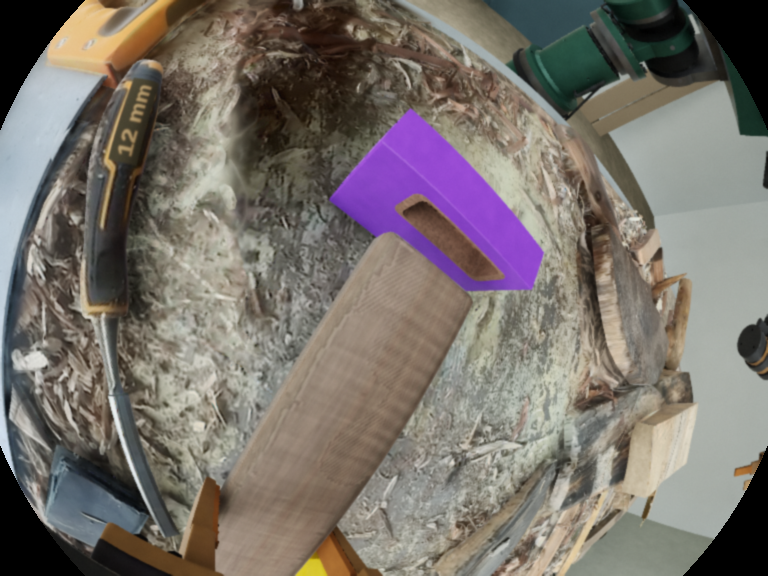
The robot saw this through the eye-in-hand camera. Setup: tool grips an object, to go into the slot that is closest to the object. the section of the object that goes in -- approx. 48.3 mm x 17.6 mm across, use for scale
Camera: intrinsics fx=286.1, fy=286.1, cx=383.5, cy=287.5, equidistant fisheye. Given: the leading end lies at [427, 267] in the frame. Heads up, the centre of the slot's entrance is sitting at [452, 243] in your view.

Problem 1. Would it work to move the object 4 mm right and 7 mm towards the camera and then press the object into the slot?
Not yet. That move goes the wrong way. Twist the object 2 degrees clockwise, as seen from its rear end. Shift the object 4 mm right and 7 mm away from the camera. Then slide it straight in.
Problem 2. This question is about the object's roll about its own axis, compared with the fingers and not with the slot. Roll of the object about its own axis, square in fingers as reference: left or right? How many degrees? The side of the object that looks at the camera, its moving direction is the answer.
Left, 2 degrees
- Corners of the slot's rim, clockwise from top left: [399, 212], [424, 199], [501, 274], [471, 277]
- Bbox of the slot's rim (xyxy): [399, 199, 501, 277]
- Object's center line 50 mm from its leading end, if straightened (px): [365, 377]
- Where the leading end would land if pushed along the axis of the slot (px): [447, 231]
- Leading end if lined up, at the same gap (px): [433, 278]
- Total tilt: 1 degree
